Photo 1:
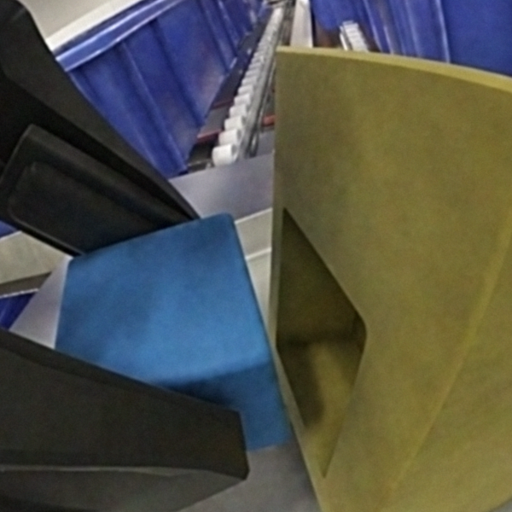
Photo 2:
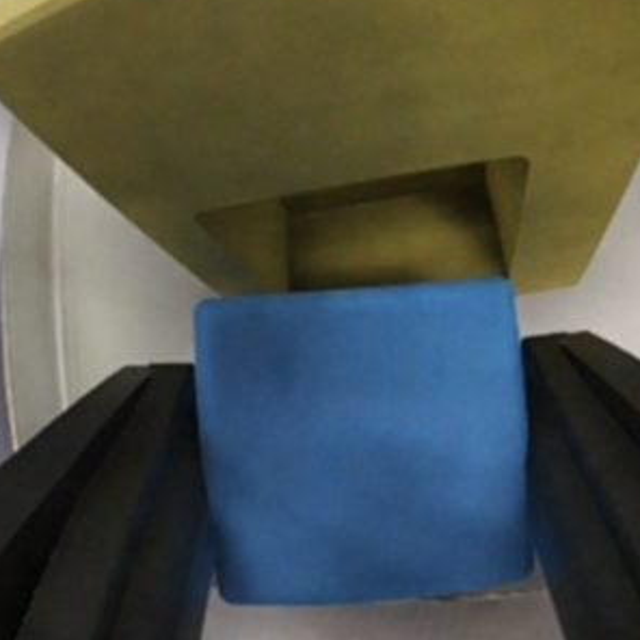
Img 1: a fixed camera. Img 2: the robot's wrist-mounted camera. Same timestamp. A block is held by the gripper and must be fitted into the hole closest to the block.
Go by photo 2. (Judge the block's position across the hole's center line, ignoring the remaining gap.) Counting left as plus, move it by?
-4.6 mm
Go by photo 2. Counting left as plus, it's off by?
4.6 mm
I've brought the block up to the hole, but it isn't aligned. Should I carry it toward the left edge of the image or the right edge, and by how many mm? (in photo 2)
The right edge, 4.6 mm
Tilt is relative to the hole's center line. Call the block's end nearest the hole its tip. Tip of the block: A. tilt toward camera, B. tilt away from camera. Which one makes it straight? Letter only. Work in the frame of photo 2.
B
